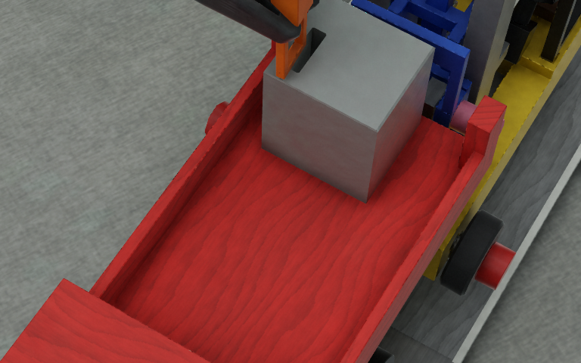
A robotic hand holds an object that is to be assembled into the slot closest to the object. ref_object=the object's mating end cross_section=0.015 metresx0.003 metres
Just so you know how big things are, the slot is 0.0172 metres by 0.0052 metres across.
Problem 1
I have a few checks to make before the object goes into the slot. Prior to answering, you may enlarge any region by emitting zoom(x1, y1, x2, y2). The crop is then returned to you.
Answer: zoom(200, 0, 360, 160)
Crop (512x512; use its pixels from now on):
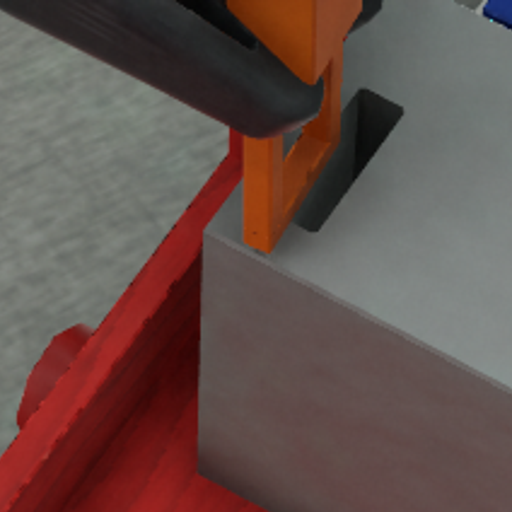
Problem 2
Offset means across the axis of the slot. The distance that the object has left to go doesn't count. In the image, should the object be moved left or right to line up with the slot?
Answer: Right
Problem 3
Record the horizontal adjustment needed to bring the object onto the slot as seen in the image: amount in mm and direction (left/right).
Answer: 4 mm right
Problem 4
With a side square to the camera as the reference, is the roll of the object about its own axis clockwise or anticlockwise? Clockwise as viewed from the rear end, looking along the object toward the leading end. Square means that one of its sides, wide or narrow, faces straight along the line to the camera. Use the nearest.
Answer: clockwise
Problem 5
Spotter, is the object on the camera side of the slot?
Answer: Yes
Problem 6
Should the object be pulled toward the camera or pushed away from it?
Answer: pushed
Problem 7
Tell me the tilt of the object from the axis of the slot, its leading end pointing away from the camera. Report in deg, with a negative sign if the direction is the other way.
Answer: -1
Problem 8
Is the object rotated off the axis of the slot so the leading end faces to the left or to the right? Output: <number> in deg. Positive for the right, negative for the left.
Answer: 1
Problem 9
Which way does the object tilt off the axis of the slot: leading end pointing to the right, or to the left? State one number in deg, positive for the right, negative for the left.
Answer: 1
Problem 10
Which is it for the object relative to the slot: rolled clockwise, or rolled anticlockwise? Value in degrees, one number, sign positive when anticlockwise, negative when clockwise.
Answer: 4
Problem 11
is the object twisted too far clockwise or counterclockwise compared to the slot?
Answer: counterclockwise
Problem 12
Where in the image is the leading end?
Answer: (291, 192)
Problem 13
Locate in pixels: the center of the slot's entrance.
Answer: (338, 159)
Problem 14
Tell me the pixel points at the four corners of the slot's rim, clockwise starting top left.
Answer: (361, 85), (407, 109), (315, 234), (269, 210)
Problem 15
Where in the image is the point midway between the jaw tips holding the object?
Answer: (330, 43)
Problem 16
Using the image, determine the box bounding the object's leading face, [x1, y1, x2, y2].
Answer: [241, 129, 341, 256]
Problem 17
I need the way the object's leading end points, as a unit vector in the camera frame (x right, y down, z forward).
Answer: [-0.01, 0.51, 0.86]
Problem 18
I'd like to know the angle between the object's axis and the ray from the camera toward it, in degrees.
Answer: 35
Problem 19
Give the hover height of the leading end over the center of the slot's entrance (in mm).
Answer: 1
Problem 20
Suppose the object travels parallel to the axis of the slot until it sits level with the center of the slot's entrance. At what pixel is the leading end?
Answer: (291, 197)
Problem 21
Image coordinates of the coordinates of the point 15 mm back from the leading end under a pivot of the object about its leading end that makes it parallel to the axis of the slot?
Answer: (296, 101)
